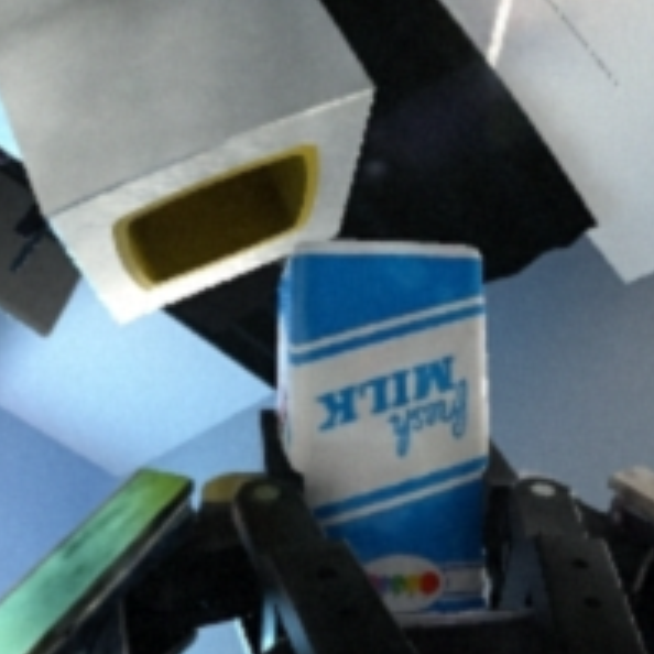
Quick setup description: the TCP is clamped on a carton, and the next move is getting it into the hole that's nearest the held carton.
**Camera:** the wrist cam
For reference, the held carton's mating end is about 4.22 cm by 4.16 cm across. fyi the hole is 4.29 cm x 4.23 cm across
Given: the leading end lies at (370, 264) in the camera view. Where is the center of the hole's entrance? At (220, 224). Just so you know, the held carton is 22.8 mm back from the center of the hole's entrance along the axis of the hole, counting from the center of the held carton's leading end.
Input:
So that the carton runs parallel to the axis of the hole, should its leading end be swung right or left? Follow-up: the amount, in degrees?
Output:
left, 24°

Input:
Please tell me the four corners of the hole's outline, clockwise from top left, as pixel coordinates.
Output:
(117, 222), (311, 146), (301, 227), (148, 289)

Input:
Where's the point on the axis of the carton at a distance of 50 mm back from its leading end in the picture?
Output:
(375, 494)

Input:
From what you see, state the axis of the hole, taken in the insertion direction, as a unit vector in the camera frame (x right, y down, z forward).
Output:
[-0.39, -0.91, 0.11]

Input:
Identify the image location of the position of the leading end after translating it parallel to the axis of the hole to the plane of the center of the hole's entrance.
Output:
(326, 179)
